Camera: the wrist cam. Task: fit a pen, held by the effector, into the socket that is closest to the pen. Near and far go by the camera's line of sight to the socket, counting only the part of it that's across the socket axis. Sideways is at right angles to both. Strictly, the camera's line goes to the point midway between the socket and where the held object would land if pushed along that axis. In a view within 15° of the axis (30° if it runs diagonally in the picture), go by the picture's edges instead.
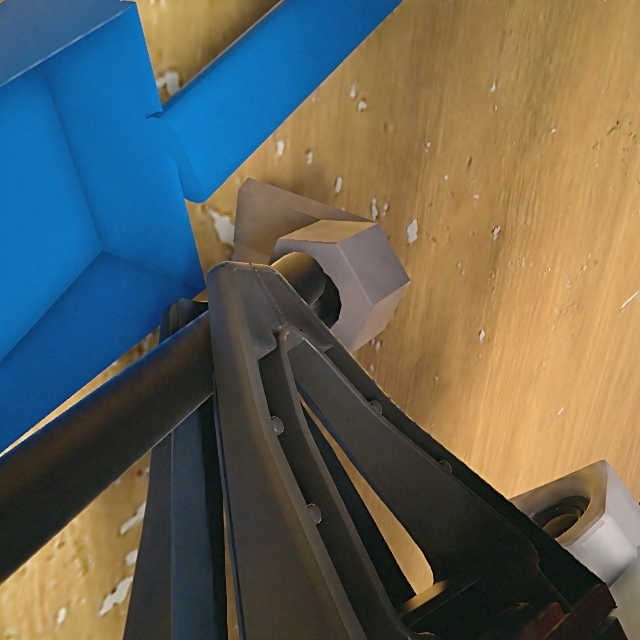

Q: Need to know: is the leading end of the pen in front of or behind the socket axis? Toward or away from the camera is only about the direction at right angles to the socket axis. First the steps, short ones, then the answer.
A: Leading end at (302, 276), socket at (310, 299)
Gap along the axis ≈ 3.3 mm
Pushed straight in, it lands at (311, 271)
Its miss has a component of 13.8 px toward the viewer
Scale that way ≈ 3.85 px/mm
Offset = 13.8 / 3.85 = 3.6 mm
Answer: In front
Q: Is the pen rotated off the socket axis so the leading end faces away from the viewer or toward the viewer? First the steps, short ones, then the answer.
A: If it were straight, the pen would be seen about 37° from end-on
It's seen about 31° from end-on
Its rear end leans 37 - 31 = 6° toward the viewer, so its leading end points away from the viewer
Answer: Away
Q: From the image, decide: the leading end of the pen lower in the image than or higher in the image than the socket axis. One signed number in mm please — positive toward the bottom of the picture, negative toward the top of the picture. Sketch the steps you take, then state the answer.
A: Leading end at (302, 276), socket at (310, 299)
Gap along the axis ≈ 3.3 mm
Pushed straight in, it lands at (311, 271)
Its miss has a component of 24.0 px toward the top of the picture
Scale that way ≈ 4.82 px/mm
Offset = 24.0 / 4.82 = 5.0 mm
Answer: -5.0
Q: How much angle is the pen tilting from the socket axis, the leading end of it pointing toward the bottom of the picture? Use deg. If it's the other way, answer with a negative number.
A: -6
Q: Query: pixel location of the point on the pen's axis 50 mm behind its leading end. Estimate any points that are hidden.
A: (165, 386)
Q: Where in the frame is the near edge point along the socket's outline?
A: (336, 285)
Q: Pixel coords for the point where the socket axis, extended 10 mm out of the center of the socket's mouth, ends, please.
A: (284, 314)
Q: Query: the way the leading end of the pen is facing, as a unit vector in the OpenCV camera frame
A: [0.38, -0.37, 0.85]
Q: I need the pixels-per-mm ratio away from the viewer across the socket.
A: 3.8
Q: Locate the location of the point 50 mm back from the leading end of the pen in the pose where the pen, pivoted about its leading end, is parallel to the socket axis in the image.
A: (124, 368)
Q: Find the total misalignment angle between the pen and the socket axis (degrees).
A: 9°
